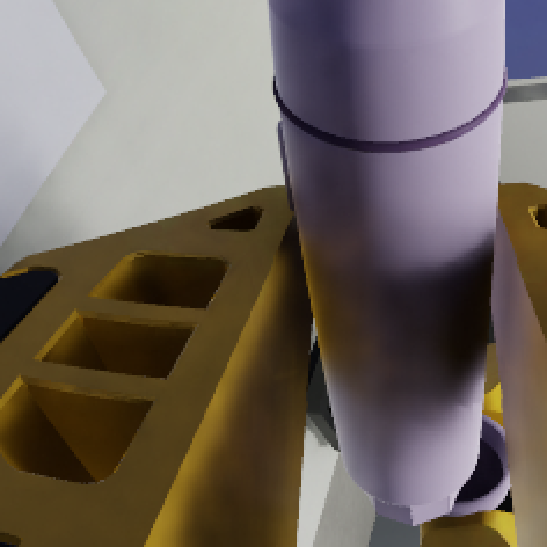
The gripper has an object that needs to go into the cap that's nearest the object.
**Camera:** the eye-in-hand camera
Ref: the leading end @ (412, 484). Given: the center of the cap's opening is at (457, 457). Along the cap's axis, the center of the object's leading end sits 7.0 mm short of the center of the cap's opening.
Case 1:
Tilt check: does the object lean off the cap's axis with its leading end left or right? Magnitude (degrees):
0°
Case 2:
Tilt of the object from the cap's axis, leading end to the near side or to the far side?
near side
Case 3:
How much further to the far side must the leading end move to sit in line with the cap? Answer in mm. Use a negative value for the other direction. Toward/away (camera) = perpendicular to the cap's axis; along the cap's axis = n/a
7.4
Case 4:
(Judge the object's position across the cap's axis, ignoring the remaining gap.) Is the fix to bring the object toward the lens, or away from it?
Away from the lens, 7.4 mm.
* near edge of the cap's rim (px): (457, 502)
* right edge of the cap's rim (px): (508, 456)
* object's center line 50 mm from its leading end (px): (402, 325)
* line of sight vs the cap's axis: 17°
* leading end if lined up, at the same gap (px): (459, 447)
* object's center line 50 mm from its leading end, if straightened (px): (403, 382)
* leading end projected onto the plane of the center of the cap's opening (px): (413, 493)
